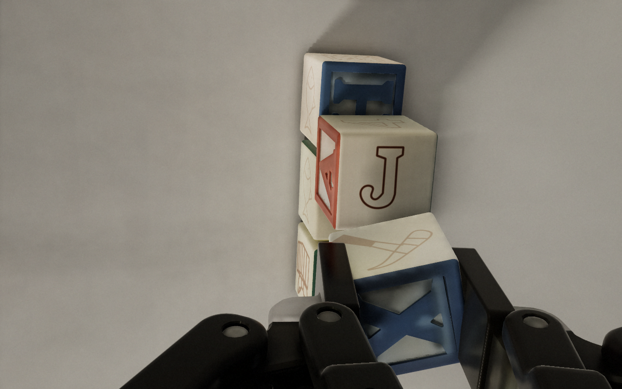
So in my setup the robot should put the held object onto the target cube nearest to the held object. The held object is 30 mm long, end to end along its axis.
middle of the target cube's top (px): (355, 220)
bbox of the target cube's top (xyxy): [313, 197, 397, 242]
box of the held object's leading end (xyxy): [327, 209, 447, 320]
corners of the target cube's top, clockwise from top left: (315, 199), (397, 197), (393, 239), (313, 242)
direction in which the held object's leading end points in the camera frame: [-0.04, -0.35, 0.94]
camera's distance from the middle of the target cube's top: 22.6 cm
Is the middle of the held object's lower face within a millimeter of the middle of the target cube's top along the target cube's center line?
no
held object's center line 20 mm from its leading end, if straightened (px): (413, 298)
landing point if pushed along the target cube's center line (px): (348, 215)
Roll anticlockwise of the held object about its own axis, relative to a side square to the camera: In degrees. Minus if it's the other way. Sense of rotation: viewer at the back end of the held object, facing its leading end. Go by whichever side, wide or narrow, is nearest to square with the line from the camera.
-6
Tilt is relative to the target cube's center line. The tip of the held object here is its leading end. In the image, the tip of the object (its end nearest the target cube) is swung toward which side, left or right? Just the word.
right
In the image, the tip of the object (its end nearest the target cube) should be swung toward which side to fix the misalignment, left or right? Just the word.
left
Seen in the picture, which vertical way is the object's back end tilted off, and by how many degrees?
Down, 3°
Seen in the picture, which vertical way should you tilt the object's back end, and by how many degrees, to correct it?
Up, 3°
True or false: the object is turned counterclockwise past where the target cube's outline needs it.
True
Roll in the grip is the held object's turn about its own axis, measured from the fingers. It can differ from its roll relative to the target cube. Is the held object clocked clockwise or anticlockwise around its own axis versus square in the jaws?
anticlockwise
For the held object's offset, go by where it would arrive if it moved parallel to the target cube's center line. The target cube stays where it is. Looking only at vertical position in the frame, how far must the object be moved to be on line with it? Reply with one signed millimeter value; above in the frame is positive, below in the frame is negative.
-2.0 mm
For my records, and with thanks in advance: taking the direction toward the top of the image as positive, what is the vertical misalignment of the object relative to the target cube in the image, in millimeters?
+2.0 mm
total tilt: 10°
